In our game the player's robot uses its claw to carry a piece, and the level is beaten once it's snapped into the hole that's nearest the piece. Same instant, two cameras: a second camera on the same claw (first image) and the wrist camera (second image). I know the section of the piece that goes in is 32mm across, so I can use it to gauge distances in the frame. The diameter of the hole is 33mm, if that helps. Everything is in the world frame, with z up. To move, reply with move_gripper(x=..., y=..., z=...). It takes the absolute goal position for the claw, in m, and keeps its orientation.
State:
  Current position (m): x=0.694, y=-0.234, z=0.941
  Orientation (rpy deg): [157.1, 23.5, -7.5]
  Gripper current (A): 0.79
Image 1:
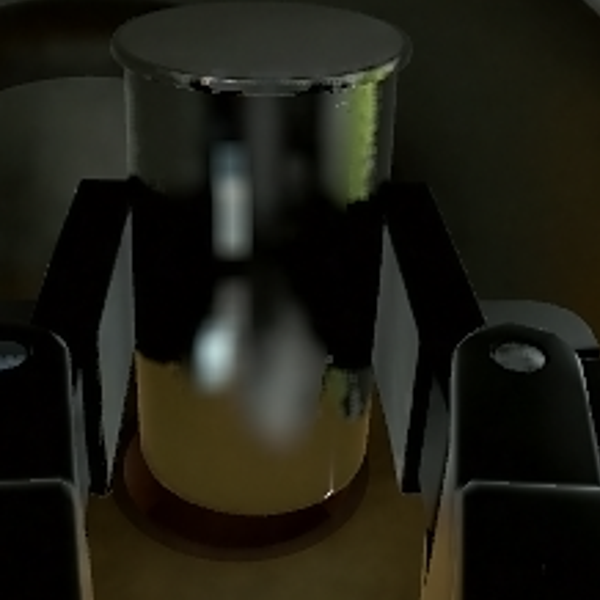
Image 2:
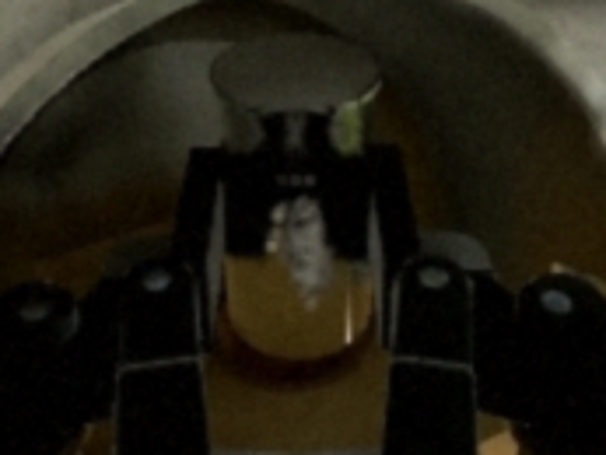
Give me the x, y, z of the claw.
x=0.694, y=-0.234, z=0.941
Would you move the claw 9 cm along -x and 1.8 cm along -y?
move_gripper(x=0.604, y=-0.252, z=0.941)
